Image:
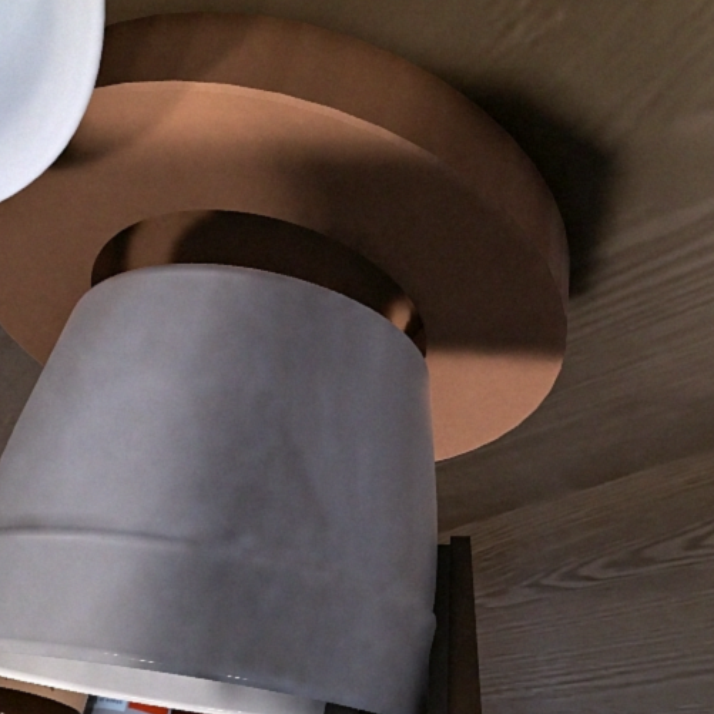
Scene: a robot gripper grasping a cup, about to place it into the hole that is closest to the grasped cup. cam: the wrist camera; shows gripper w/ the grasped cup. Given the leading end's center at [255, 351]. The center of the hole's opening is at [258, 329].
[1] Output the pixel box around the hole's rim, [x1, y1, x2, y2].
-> [92, 209, 426, 417]
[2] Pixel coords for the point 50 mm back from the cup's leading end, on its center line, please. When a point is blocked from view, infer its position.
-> [203, 602]
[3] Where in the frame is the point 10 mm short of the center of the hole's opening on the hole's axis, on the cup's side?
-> [248, 365]
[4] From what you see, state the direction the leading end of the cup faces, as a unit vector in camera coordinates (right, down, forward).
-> [0.13, -0.90, 0.42]
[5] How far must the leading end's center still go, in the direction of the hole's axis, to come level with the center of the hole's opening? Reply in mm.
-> 17.9 mm
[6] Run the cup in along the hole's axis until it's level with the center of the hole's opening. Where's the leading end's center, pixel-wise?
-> [274, 282]
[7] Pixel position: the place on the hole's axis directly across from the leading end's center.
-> [240, 394]
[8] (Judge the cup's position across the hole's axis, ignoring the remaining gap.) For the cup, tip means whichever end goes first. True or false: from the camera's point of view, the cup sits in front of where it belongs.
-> True
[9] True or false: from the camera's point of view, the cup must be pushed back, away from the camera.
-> True
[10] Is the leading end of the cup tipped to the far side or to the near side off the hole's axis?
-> near side
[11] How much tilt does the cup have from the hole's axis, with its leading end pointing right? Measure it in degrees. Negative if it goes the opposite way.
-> -4
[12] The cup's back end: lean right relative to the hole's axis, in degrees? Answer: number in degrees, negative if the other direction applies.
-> +4
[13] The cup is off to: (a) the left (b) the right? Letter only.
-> b
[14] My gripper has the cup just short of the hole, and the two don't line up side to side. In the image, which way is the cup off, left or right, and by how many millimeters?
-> Right, 0.6 mm
